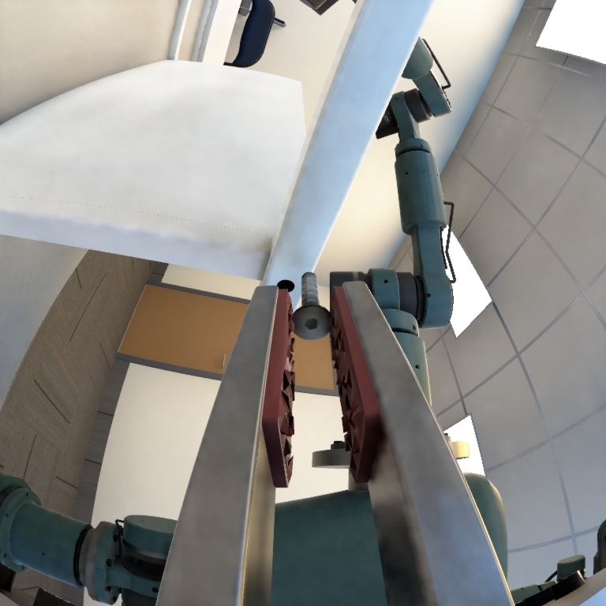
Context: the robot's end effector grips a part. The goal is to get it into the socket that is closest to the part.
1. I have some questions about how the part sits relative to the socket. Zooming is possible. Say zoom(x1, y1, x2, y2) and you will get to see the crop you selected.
zoom(230, 180, 430, 380)
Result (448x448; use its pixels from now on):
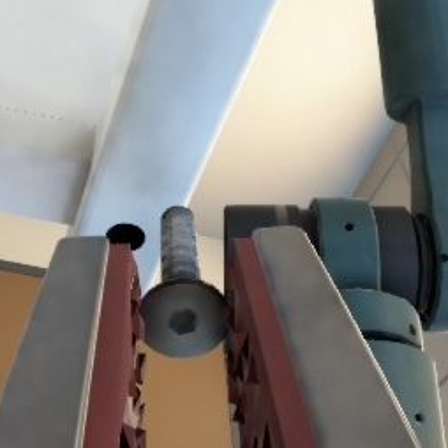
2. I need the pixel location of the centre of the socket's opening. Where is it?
[125, 237]
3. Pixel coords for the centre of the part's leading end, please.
[177, 219]
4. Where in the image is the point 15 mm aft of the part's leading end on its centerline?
[180, 272]
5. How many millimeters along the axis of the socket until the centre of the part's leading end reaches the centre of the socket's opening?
7.4 mm
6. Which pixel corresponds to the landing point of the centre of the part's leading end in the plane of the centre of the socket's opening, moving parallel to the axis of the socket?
[176, 185]
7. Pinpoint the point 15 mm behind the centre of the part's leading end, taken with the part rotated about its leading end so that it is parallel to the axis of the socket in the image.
[181, 301]
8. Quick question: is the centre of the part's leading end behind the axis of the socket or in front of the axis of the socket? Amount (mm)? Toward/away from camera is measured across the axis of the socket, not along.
10.9 mm in front
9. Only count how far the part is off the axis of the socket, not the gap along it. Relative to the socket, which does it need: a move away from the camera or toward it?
away
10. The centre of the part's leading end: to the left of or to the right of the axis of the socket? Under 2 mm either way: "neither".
right
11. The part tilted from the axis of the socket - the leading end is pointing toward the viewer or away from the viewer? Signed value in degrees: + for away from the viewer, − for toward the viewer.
18
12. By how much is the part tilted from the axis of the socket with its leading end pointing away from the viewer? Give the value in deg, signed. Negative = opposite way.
18
